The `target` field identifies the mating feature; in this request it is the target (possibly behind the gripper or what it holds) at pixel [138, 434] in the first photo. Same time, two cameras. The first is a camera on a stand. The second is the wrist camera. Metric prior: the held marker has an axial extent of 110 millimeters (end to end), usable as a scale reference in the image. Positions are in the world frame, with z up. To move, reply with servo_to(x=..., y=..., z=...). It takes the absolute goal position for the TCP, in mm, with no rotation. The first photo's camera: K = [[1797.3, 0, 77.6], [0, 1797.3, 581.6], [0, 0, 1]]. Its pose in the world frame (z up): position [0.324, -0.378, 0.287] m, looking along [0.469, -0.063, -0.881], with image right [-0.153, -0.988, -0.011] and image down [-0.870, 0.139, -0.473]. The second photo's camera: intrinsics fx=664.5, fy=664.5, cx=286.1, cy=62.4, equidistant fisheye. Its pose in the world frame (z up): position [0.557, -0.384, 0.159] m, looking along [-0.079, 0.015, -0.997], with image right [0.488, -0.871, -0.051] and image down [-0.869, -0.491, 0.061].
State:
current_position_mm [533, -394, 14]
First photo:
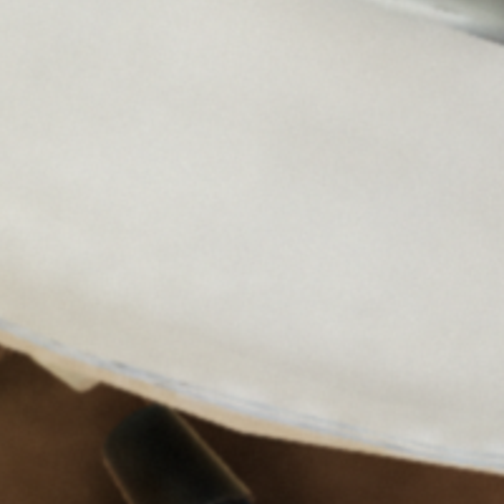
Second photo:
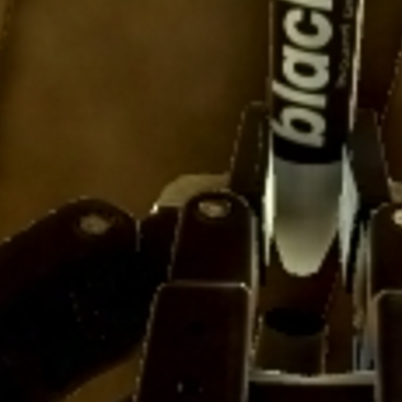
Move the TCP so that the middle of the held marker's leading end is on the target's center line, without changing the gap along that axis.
servo_to(x=533, y=-394, z=14)
